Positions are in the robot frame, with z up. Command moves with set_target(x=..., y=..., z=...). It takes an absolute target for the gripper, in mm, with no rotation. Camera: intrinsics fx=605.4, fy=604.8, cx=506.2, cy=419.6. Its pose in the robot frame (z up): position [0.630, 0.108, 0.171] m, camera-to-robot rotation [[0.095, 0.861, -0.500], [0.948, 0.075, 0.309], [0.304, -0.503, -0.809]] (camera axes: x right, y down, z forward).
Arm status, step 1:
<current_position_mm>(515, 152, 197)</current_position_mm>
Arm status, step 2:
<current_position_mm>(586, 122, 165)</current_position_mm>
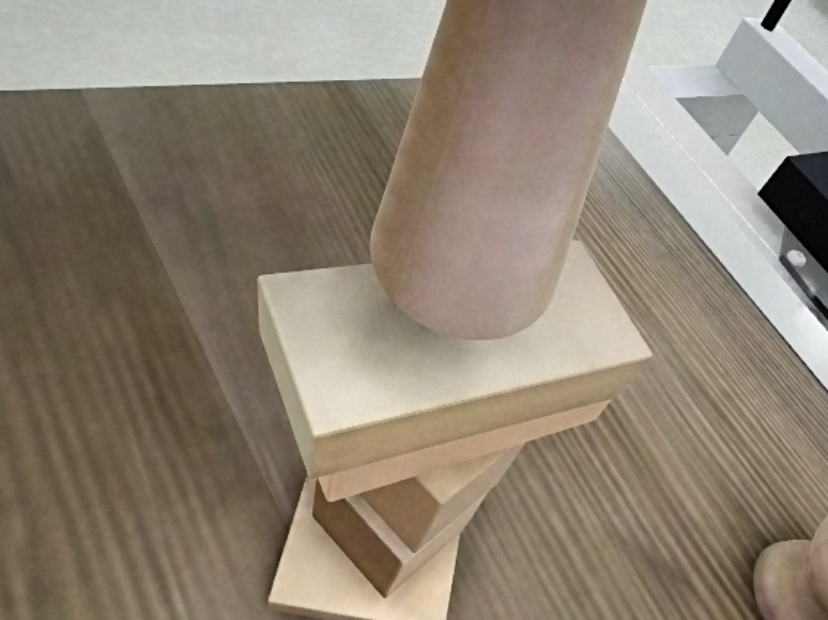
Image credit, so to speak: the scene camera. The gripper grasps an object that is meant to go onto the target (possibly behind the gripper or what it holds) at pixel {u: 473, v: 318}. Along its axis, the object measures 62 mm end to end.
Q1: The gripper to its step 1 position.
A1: set_target(x=515, y=152, z=197)
